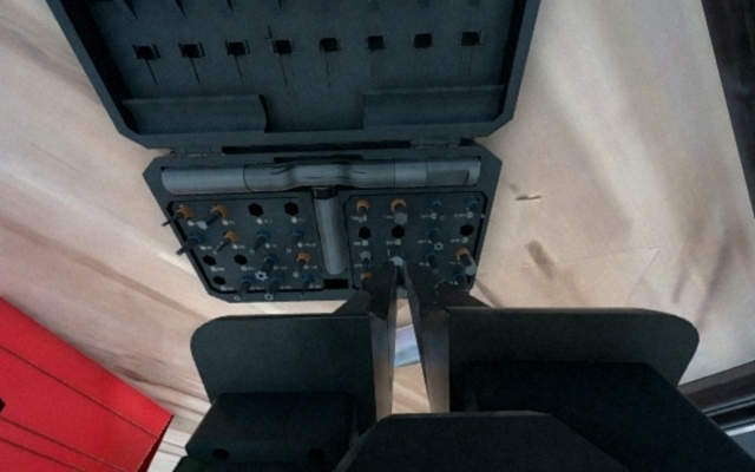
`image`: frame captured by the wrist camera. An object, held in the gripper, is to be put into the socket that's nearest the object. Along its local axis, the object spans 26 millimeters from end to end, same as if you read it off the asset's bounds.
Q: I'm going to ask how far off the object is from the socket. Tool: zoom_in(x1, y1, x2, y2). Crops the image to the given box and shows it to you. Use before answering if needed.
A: zoom_in(320, 200, 440, 320)
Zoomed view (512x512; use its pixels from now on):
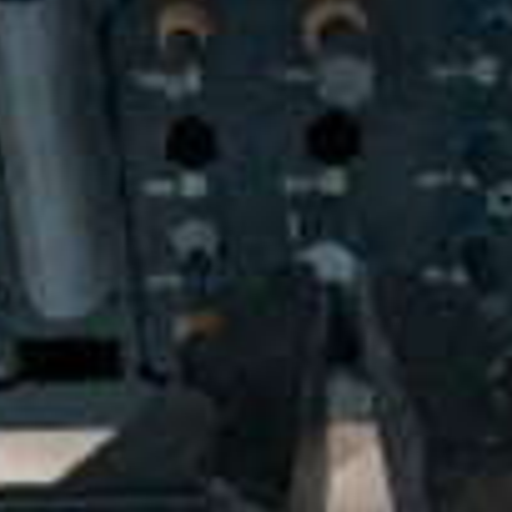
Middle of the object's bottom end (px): [319, 211]
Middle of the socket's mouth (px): [334, 139]
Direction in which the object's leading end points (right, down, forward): [-0.02, -0.57, 0.82]
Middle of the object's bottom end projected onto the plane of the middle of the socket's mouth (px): [314, 173]
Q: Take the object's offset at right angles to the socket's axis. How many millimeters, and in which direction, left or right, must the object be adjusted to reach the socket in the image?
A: 3 mm, right
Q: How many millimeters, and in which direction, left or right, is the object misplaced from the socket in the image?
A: 3 mm, left
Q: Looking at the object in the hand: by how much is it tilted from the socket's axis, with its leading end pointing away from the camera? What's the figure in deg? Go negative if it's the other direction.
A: -4
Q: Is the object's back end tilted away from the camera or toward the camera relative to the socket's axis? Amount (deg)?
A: Away, 4 degrees
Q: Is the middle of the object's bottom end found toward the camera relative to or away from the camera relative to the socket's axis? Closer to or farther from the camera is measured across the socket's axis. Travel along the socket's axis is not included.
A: Away
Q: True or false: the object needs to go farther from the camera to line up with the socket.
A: False
